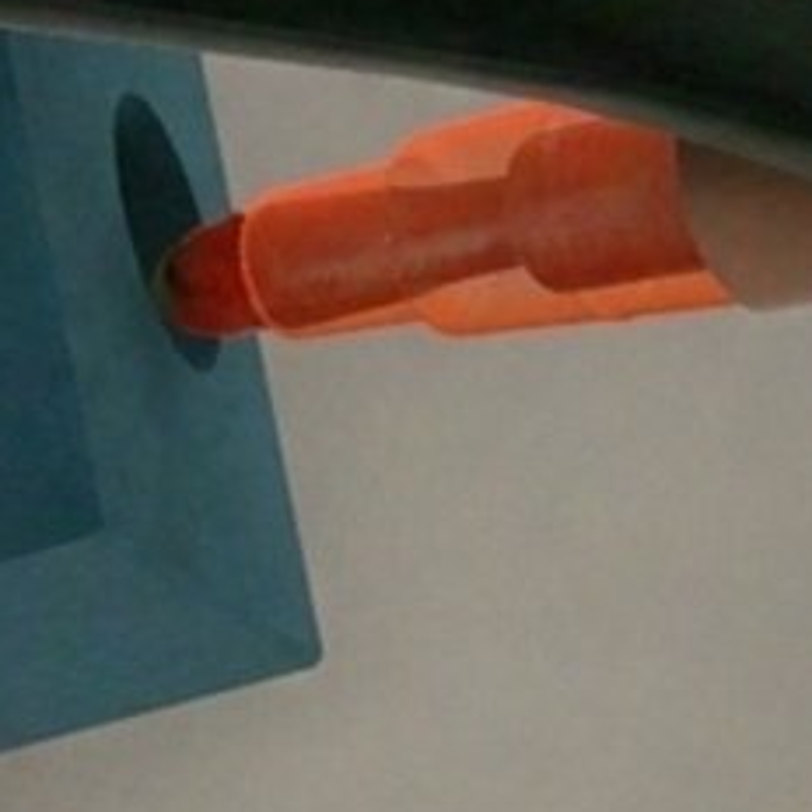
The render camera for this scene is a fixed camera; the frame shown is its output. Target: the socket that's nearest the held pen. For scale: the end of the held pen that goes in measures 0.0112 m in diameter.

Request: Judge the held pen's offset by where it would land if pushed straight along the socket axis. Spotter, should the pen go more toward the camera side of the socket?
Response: No

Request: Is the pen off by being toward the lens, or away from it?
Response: Toward the lens, 6.9 mm.

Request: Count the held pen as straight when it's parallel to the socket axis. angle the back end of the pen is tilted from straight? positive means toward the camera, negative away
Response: +15.0°

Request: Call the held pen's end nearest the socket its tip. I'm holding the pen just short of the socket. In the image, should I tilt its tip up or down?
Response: Down

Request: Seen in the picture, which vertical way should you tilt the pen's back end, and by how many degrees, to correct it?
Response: Up, 3.9°
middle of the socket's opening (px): (167, 232)
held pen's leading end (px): (155, 295)
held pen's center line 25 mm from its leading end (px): (702, 187)
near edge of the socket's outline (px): (131, 242)
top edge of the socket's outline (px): (127, 91)
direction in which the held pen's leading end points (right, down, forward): [-0.87, 0.15, 0.47]
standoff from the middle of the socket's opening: 0.6 mm
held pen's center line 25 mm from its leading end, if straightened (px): (744, 129)
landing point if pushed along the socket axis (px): (140, 299)
